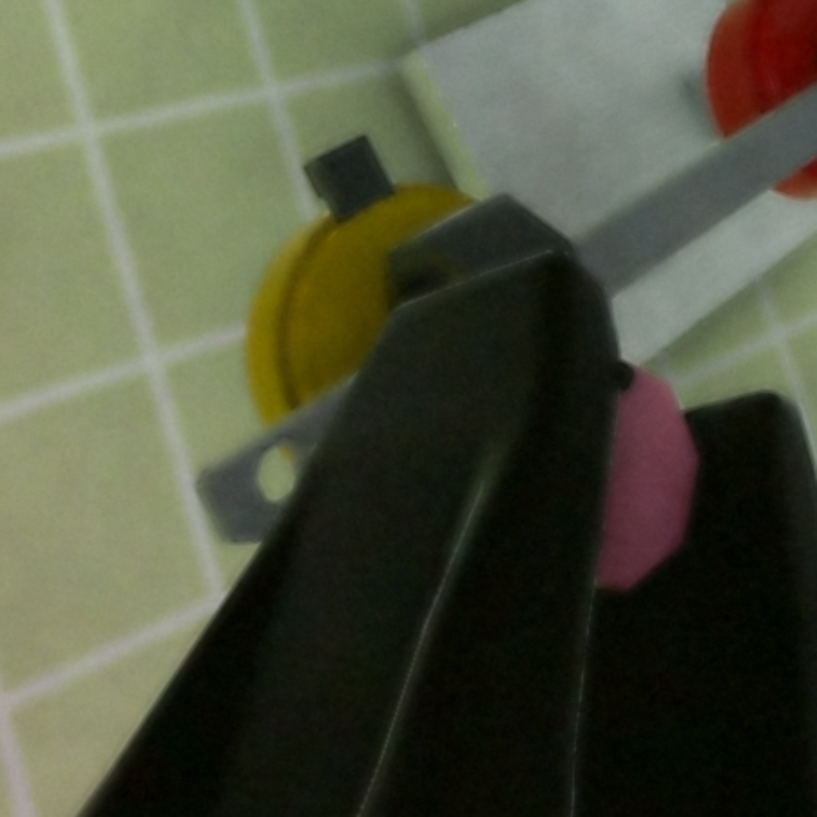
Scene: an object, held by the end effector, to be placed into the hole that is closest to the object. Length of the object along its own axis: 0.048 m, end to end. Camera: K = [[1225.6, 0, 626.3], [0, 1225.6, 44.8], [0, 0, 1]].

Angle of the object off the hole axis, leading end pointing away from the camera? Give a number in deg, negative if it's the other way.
-7

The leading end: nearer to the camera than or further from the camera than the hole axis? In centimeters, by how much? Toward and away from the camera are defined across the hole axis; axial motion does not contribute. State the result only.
0.35 cm nearer

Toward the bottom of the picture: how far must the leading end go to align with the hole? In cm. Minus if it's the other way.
0.06

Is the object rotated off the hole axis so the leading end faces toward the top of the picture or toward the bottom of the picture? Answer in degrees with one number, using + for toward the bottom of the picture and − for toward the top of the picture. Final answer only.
-1

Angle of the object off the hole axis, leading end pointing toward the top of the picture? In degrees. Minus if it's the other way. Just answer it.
1

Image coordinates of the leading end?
(300, 466)

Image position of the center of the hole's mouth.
(289, 472)

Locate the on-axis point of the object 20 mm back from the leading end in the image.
(410, 467)

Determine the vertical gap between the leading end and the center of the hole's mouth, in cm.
1.26

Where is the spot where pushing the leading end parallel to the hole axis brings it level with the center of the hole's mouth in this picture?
(257, 468)
